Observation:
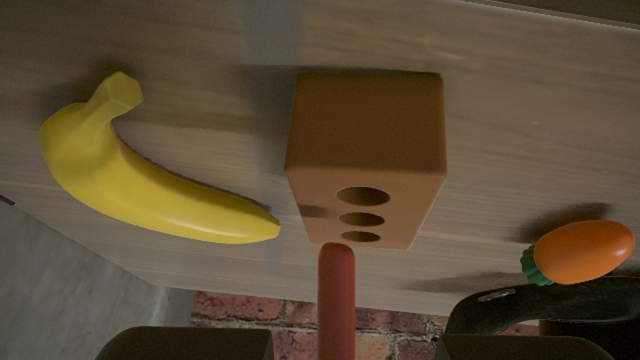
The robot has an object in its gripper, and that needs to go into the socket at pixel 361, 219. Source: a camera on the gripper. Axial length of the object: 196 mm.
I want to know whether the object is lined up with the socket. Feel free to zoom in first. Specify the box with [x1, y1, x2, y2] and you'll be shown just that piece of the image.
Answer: [220, 140, 440, 360]
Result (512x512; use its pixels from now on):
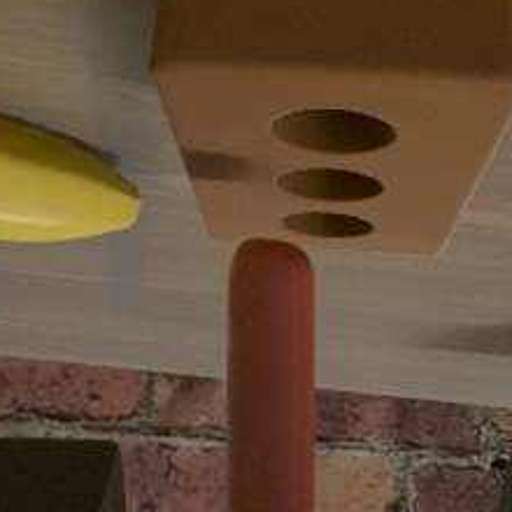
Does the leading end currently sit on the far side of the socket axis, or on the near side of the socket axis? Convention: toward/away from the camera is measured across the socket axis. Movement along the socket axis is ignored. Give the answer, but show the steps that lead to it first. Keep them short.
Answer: Leading end at (271, 242), socket at (328, 185)
Gap along the axis ≈ 13.4 mm
Pushed straight in, it lands at (276, 170)
Its miss has a component of 12.0 px to the near side
Scale that way ≈ 1.74 px/mm
Offset = 12.0 / 1.74 = 6.9 mm
=> Near side
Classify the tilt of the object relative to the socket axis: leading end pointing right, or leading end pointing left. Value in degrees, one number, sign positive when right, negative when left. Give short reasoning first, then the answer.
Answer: Leading end at (271, 242)
30 mm back along its center line: (255, 420)
If it were straight, that would be at (257, 421)
The difference has a component of 1.8 px left
At about 6.14 px/mm, that's 1.8 / 6.14 = 0.3 mm
Its back end leans asin(0.3 / 30) = 1° that way, so its leading end points right
=> 1
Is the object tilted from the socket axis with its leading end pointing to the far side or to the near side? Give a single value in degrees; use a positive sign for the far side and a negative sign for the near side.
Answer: 2
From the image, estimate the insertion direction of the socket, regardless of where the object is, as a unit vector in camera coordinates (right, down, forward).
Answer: [0.09, -0.91, 0.40]
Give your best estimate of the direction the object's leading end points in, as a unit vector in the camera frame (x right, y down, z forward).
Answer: [0.10, -0.90, 0.43]
